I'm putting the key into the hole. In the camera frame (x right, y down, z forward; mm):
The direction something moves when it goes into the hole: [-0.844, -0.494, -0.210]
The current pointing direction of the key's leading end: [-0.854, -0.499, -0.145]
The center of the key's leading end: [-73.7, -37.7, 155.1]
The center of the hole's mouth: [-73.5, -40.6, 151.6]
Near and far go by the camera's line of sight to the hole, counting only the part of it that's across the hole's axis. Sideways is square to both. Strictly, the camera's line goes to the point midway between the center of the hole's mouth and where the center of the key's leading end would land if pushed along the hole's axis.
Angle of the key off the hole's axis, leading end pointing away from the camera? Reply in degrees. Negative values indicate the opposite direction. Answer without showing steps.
4
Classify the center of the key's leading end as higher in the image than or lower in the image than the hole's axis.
lower
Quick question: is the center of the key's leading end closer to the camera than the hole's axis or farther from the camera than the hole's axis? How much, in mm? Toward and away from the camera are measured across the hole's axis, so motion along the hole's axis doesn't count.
farther, 3.2 mm
